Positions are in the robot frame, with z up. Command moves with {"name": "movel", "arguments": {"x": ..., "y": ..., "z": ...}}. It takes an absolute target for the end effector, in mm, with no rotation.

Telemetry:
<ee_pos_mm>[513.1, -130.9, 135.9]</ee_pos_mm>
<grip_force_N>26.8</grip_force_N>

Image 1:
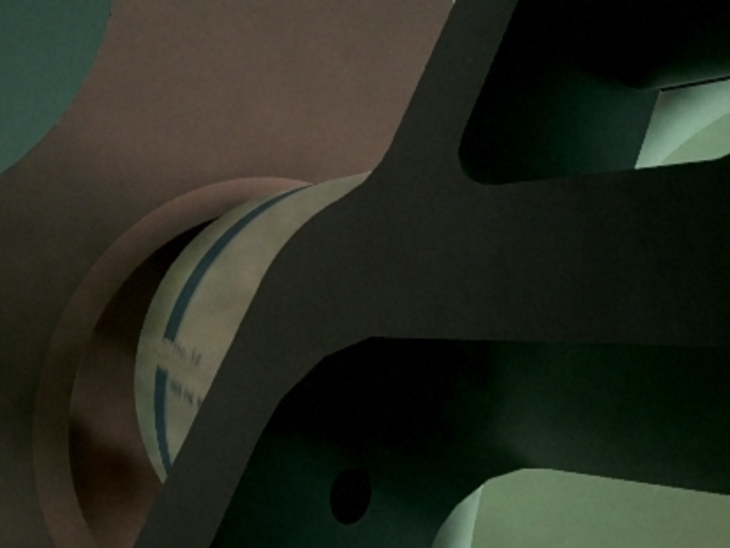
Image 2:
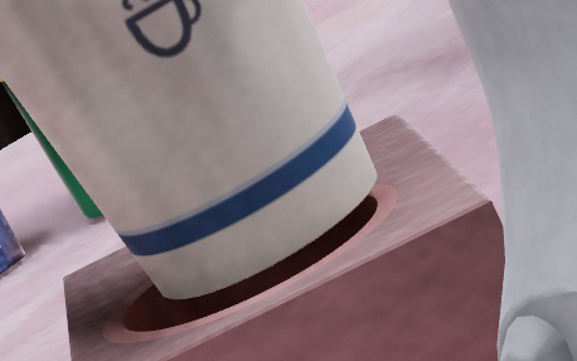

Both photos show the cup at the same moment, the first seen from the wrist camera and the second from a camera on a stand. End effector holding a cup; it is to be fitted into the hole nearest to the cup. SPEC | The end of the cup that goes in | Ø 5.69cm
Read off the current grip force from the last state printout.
26.8 N
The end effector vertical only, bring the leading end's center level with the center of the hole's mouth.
{"name": "movel", "arguments": {"x": 513.1, "y": -130.9, "z": 133.5}}
